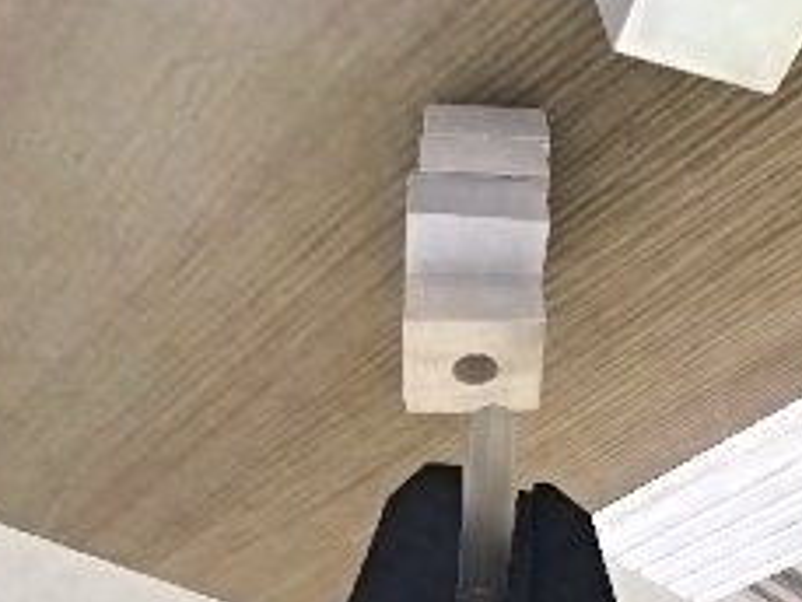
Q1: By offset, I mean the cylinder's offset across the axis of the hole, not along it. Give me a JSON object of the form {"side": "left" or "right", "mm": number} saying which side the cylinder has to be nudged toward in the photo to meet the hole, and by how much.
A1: {"side": "left", "mm": 3.4}
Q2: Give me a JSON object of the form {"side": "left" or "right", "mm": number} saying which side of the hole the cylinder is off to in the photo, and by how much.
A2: {"side": "right", "mm": 3.4}
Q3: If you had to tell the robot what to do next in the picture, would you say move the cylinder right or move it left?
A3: I'd say move it left.
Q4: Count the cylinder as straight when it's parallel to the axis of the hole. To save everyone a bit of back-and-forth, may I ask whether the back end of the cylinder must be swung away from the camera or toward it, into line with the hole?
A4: Away
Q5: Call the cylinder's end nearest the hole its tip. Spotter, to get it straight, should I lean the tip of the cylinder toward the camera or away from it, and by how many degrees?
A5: Toward the camera, 17°
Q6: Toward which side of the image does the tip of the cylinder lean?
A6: Right
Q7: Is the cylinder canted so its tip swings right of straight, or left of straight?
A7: Right
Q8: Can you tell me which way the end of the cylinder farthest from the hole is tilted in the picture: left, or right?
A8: Left
